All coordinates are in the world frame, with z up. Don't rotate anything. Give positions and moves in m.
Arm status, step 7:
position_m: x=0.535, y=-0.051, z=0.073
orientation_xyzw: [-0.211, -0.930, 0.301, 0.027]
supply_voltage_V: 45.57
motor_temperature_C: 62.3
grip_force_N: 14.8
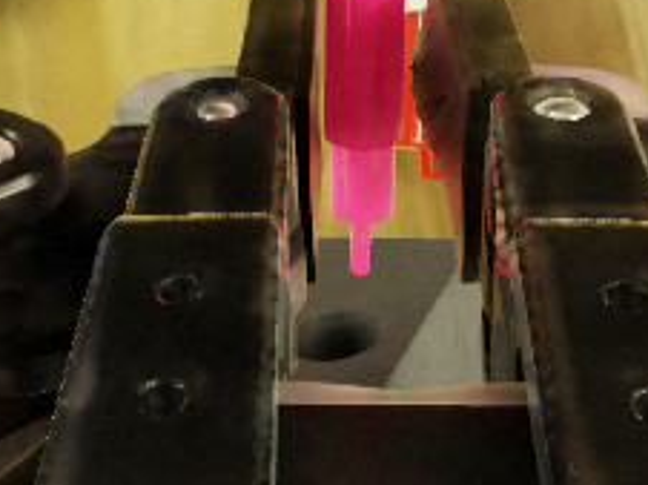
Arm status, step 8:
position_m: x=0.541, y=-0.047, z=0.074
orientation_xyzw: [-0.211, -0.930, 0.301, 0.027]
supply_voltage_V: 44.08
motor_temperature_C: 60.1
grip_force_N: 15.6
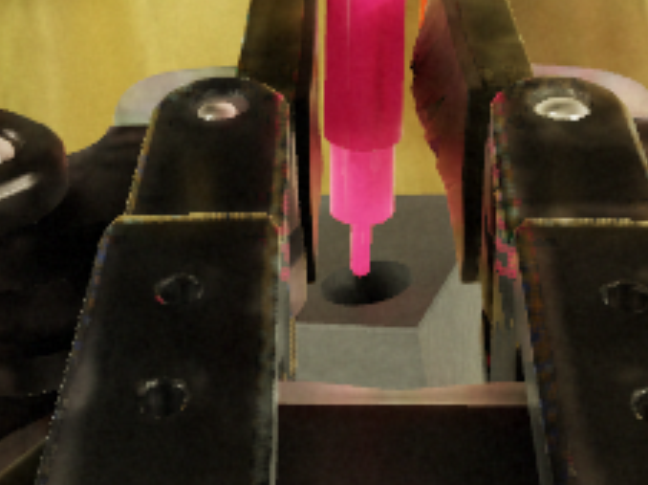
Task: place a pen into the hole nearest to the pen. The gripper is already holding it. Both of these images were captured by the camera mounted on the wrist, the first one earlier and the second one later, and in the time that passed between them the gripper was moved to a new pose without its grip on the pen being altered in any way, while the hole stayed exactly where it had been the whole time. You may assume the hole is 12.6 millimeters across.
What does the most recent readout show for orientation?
[-0.211, -0.930, 0.301, 0.027]
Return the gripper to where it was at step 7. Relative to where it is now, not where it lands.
x=-0.006, y=-0.004, z=-0.001
